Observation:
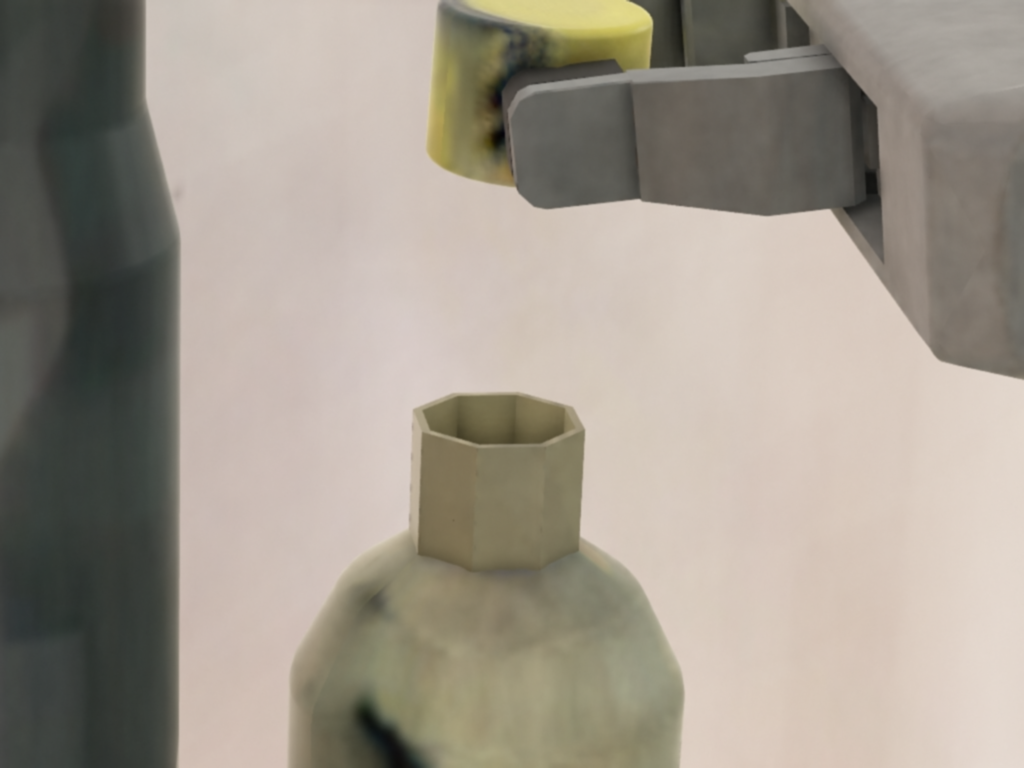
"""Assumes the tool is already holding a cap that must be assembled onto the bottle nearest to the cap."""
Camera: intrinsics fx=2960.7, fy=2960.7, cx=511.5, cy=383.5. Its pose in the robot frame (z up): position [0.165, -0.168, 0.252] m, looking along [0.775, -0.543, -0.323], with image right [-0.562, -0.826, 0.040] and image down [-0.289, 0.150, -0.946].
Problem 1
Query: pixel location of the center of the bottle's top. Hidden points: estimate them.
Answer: (498, 419)

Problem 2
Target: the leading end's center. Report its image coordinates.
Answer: (532, 162)

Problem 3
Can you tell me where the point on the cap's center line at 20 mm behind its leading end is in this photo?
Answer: (542, 37)

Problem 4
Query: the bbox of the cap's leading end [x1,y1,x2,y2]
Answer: [424, 134, 640, 192]

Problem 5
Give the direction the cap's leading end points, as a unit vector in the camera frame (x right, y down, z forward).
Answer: [-0.07, 0.94, 0.33]

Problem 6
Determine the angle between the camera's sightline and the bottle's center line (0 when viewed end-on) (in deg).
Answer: 70°

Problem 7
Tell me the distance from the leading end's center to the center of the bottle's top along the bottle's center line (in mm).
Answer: 42.6 mm

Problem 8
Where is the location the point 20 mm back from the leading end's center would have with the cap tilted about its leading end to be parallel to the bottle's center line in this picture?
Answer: (538, 37)

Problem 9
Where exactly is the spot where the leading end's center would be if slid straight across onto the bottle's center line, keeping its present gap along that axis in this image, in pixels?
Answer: (508, 162)

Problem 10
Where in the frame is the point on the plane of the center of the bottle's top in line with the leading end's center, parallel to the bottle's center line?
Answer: (521, 419)

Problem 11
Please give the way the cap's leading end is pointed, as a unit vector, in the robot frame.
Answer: [0.03, 0.02, -1.00]

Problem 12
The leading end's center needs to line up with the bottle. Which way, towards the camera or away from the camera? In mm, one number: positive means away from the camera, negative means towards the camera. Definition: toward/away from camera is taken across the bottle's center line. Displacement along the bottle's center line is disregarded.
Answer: -0.3

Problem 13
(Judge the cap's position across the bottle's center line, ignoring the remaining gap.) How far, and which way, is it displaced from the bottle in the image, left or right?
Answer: 3.8 mm right

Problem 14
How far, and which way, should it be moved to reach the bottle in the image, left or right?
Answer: 3.8 mm left

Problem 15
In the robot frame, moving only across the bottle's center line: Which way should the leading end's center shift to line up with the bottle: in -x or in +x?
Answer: +x

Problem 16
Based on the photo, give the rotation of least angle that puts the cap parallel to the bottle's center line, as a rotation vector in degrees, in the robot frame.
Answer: [-1, 1, 0]

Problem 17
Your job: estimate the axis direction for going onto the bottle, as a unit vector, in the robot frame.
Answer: [0.00, 0.00, -1.00]

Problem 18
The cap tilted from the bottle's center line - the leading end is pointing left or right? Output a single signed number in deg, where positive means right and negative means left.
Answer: -2

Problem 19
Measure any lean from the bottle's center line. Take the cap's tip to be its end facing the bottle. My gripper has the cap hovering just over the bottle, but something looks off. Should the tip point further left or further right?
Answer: Further right.

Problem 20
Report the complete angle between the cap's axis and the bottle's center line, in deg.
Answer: 2°
